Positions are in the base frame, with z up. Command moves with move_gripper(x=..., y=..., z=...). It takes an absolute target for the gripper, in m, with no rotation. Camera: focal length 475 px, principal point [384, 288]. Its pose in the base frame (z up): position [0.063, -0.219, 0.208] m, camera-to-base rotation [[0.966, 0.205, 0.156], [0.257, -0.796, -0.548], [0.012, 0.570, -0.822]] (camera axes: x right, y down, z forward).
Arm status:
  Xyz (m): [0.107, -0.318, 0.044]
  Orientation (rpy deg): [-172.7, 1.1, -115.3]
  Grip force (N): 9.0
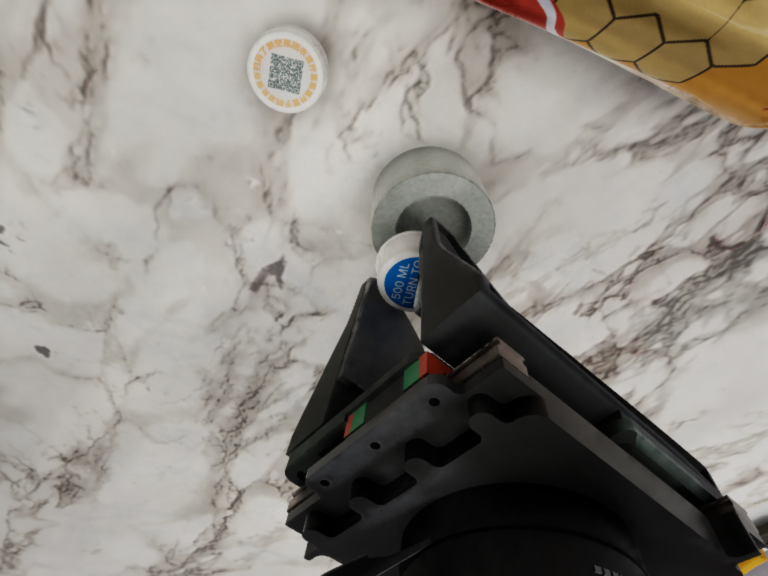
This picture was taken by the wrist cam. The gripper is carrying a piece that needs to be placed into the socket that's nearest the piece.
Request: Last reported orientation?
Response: [-172.7, 1.1, -115.3]
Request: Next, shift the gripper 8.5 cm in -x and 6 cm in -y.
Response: move_gripper(x=0.022, y=-0.378, z=0.044)
